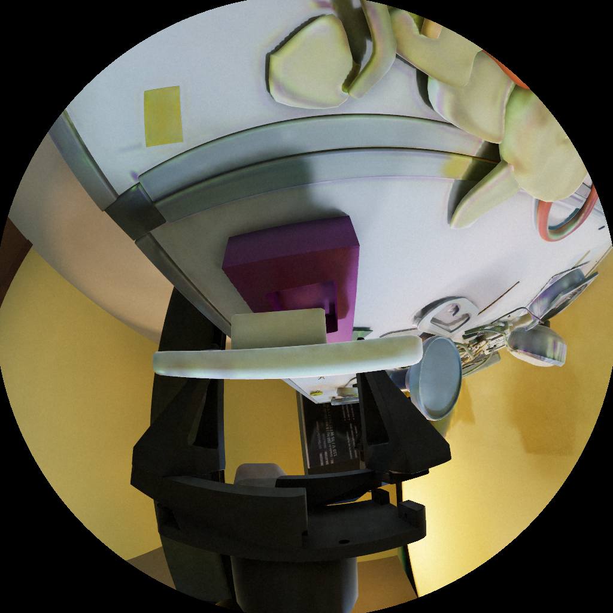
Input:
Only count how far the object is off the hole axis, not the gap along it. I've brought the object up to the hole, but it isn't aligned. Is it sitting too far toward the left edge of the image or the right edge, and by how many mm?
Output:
The left edge, 13 mm
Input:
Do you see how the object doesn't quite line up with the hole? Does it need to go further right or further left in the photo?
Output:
It needs to go further right.
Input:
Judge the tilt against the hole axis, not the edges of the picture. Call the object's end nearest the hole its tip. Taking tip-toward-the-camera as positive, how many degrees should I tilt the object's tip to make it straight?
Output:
-12.4 degrees
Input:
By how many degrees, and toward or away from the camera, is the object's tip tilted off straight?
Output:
12.4 degrees, toward the camera.
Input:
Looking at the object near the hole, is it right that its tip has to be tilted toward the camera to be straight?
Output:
No
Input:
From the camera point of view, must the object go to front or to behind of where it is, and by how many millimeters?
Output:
To behind, 21 mm
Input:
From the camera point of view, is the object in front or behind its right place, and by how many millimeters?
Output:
In front, 21 mm
